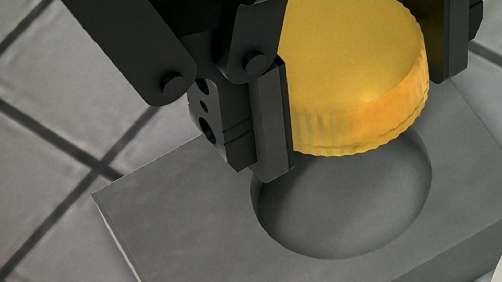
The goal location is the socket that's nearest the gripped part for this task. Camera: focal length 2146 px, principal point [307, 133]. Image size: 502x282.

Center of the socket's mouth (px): [340, 179]
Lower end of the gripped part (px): [337, 87]
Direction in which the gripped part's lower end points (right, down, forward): [0.09, 0.66, 0.74]
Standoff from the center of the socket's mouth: 31 mm
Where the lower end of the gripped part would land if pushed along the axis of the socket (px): [360, 166]
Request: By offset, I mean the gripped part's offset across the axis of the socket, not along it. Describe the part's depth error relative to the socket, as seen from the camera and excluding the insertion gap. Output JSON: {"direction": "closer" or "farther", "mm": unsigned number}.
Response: {"direction": "farther", "mm": 2}
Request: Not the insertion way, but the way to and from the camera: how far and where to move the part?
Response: 2 mm closer to the camera
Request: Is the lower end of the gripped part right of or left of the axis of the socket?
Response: Right
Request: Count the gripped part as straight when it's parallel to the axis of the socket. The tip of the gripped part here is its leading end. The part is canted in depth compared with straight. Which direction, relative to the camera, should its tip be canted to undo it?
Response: Away from the camera
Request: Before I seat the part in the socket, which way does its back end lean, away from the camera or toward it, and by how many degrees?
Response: Away from the camera, by 6 degrees.
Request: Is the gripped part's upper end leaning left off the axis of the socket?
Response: No
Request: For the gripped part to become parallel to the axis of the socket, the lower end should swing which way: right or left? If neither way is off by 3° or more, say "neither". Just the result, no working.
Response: Right
